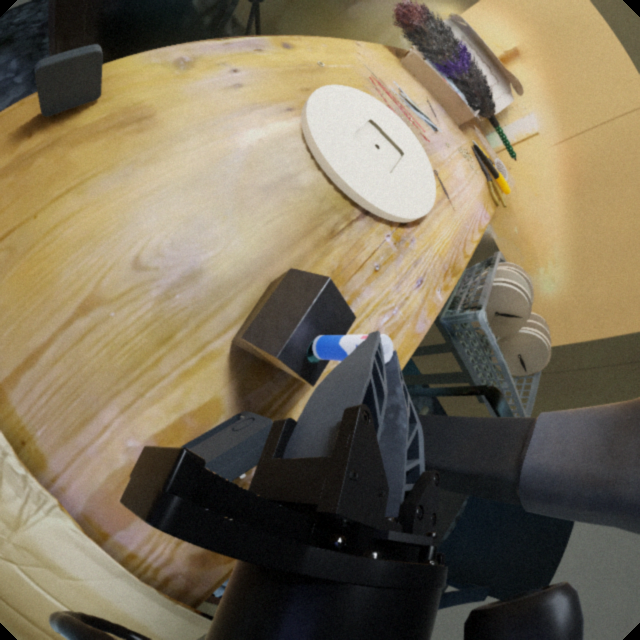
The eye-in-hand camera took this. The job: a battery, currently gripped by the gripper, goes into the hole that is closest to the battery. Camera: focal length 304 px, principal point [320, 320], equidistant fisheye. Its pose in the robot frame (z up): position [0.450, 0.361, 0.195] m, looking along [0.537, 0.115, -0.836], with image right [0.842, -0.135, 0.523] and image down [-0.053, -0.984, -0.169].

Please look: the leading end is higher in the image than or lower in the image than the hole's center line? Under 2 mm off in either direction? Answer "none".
higher

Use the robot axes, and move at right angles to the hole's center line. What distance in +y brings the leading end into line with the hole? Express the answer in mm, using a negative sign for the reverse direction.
-4

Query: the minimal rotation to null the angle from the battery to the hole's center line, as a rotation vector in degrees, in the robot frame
[19, 10, -1]

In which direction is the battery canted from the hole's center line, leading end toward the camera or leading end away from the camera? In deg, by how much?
away, 17 degrees

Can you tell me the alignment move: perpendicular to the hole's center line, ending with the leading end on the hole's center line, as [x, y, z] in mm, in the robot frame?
[3.6, -4.2, -3.2]

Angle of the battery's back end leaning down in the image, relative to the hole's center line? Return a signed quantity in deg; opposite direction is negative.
-13

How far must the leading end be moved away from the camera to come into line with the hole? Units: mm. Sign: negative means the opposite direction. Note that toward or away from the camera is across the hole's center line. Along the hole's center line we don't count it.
+6

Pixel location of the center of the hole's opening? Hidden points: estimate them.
[316, 350]

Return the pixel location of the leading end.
[321, 347]

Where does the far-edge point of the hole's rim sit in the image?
[323, 353]

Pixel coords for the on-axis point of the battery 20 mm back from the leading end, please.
[343, 348]

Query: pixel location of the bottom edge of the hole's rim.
[311, 362]

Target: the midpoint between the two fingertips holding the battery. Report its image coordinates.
[372, 344]

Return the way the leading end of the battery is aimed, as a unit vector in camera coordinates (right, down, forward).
[-0.62, 0.05, 0.78]

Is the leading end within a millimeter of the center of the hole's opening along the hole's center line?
no

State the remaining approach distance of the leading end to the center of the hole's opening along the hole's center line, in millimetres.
6 mm

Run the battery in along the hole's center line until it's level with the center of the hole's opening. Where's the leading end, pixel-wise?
[313, 343]

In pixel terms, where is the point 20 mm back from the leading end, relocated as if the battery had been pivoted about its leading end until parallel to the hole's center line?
[347, 358]
